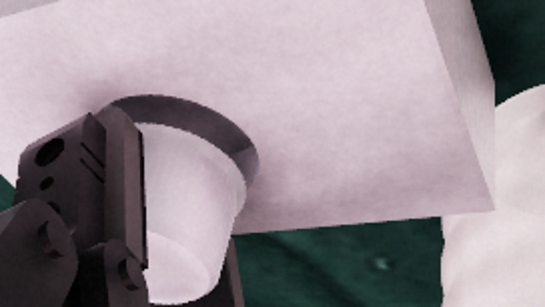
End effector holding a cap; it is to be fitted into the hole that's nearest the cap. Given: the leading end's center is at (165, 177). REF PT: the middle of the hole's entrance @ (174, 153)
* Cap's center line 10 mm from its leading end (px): (153, 216)
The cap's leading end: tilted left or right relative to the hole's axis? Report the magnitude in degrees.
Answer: Right, 1°
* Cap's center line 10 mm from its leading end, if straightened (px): (154, 217)
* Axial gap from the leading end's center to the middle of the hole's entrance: 2.6 mm
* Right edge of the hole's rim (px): (256, 177)
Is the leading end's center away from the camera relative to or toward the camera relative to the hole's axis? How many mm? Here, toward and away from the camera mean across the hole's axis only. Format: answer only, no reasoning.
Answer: Away, 5.7 mm
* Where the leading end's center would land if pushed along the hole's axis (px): (168, 168)
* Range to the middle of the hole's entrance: 16.0 cm
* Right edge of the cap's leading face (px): (244, 201)
